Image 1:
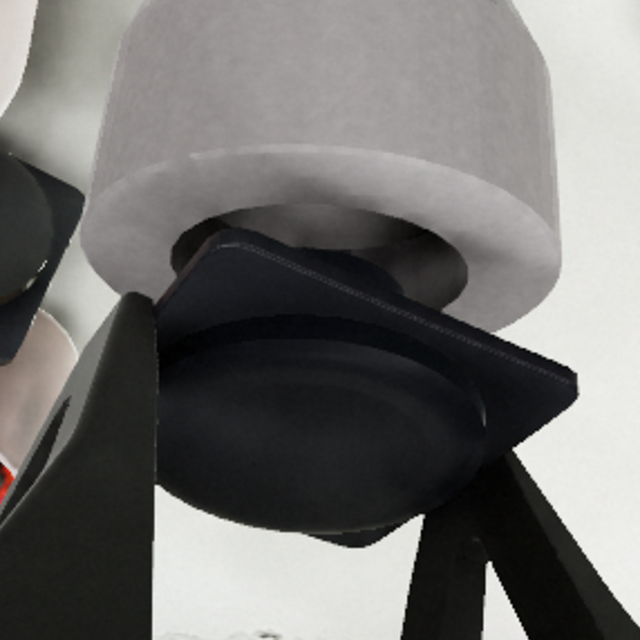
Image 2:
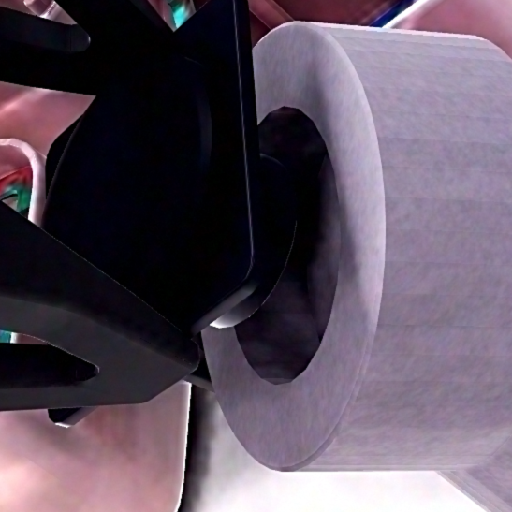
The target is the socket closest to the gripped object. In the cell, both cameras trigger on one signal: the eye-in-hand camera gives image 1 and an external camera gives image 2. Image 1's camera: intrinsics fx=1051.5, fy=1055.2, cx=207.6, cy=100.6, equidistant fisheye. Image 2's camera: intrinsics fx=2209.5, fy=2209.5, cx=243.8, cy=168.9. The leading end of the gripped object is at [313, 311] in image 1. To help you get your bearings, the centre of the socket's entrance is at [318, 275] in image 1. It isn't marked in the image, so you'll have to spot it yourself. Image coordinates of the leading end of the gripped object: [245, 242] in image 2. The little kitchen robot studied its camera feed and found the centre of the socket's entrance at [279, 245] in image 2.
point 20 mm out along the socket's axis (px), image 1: [308, 405]
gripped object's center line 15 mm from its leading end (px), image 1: [308, 396]
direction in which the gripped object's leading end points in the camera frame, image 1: [0.11, -0.62, 0.77]
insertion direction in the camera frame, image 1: [0.12, -0.83, 0.55]
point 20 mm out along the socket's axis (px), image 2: [161, 240]
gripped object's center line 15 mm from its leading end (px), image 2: [166, 215]
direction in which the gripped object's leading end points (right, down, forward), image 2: [0.80, 0.30, 0.52]
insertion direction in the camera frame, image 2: [0.92, 0.05, 0.40]
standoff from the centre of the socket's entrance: 5.8 mm
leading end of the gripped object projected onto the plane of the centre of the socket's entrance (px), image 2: [278, 244]
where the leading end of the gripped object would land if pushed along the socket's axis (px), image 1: [316, 274]

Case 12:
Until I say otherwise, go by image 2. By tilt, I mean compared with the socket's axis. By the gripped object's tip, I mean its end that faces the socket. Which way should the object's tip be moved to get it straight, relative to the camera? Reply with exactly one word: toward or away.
toward

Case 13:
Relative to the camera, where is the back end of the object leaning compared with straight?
Toward the camera

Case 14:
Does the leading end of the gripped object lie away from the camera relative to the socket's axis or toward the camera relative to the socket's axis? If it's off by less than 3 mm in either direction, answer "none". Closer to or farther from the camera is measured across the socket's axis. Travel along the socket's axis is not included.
none

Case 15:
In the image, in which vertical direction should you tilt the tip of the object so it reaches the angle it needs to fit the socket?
Up

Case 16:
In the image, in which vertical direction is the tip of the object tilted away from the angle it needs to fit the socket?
Down

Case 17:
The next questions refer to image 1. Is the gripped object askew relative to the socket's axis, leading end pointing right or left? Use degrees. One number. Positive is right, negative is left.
-1

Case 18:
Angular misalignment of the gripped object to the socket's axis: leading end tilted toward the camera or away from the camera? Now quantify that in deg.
18° away

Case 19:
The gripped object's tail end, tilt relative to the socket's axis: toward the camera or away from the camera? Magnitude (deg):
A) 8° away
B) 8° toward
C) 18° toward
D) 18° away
C
